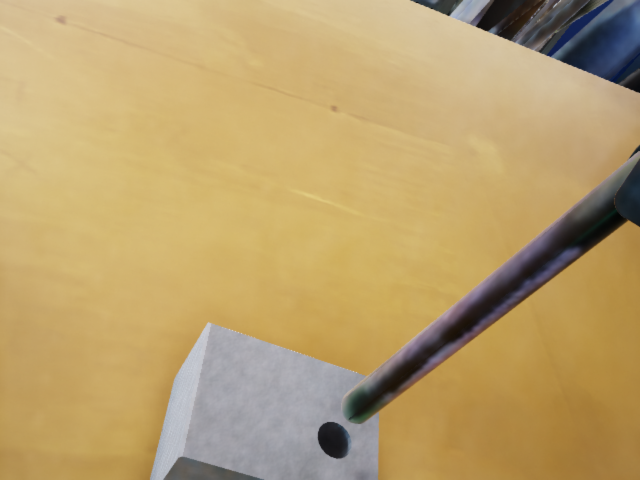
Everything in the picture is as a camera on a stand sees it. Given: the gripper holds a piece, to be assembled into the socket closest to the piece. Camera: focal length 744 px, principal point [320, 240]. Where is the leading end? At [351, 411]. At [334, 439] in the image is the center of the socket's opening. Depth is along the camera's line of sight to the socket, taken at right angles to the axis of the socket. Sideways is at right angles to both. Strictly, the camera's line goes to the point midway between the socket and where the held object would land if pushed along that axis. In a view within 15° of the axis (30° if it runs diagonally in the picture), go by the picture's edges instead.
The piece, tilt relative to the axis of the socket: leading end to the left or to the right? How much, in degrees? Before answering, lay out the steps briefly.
Leading end at [351, 411]
50 mm back along its center line: [472, 315]
If it were straight, that would be at [451, 306]
The difference has a component of 21.4 px to the right
At about 4.45 px/mm, that's 21.4 / 4.45 = 4.8 mm
Its rear end leans asin(4.8 / 50) = 6° that way, so its leading end points to the left
So: Left, 6°
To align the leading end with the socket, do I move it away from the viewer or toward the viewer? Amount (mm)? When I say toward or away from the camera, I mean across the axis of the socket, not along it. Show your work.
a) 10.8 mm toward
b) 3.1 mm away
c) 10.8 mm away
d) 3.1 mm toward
Leading end at [351, 411], socket at [334, 439]
Gap along the axis ≈ 9.7 mm
Pushed straight in, it lands at [335, 427]
Its miss has a component of 8.8 px away from the viewer
Scale that way ≈ 2.84 px/mm
Offset = 8.8 / 2.84 = 3.1 mm
So: d
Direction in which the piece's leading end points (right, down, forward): [-0.54, 0.58, 0.61]
